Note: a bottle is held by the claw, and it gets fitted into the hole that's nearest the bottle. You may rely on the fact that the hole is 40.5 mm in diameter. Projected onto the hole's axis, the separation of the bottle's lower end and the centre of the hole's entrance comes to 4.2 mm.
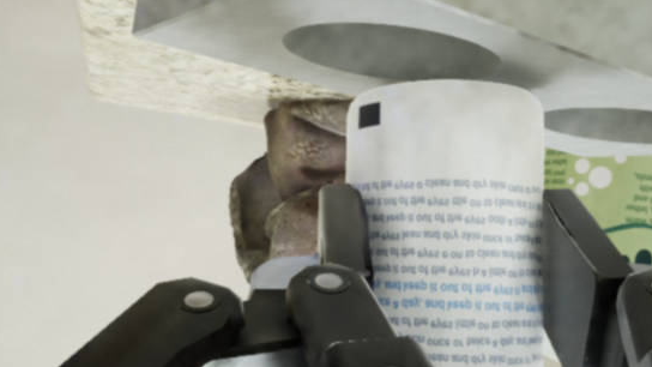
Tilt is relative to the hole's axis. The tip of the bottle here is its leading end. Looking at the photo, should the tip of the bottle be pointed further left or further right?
It should be pointed further right.
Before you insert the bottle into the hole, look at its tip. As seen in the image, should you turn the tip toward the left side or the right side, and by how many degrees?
The right side, 7 degrees
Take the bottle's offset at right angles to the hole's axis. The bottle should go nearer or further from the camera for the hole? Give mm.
Nearer, 11.7 mm.
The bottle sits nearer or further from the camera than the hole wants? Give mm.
Further, 11.7 mm.
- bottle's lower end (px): (443, 96)
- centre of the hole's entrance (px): (390, 55)
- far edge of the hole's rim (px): (390, 79)
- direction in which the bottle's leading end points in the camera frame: [0.03, -1.00, 0.08]
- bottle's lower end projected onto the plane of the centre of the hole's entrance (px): (446, 76)
